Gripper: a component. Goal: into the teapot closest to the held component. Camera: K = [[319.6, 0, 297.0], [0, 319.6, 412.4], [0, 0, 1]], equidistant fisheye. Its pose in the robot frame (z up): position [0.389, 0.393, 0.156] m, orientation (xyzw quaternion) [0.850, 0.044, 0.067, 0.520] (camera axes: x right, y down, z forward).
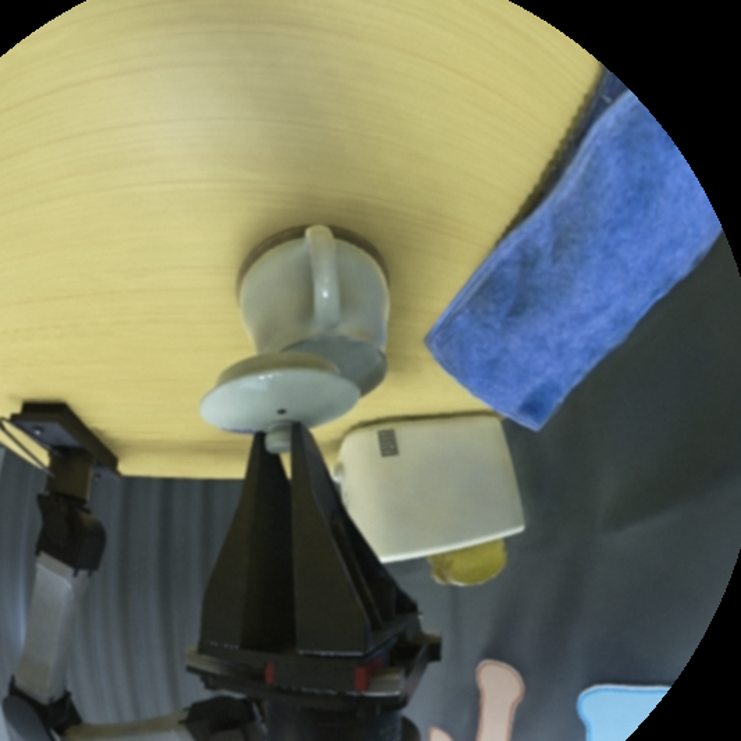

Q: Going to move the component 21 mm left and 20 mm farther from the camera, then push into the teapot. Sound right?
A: No. That move goes the wrong way. Swing the component's rear end 2° left and 7° closer to the camera, pivoting on its leading end. Shift the component 21 mm right and 20 mm farther from the camera. Then slide it straight in.
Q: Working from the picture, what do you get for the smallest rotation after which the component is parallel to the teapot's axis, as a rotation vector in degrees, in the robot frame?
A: [-6, -4, 0]
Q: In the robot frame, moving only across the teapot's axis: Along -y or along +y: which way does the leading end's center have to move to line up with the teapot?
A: -y
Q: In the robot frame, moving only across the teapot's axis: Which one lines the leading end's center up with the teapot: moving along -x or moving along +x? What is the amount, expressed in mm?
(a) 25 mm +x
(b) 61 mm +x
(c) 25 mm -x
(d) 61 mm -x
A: a
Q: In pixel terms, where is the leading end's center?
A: [277, 383]
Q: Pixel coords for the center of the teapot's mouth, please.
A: [325, 378]
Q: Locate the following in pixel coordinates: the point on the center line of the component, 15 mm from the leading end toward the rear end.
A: [281, 417]
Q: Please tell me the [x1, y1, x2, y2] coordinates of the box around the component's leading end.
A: [214, 349, 339, 407]
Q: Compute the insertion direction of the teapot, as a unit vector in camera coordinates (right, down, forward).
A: [-0.07, -0.89, 0.45]
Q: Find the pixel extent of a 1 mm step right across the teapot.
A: 2.1
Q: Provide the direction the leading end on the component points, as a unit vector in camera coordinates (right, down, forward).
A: [-0.12, -0.93, 0.35]
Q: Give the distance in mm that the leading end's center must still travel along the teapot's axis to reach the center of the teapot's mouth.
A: 13 mm
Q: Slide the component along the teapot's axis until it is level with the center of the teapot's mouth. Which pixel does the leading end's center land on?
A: [276, 357]
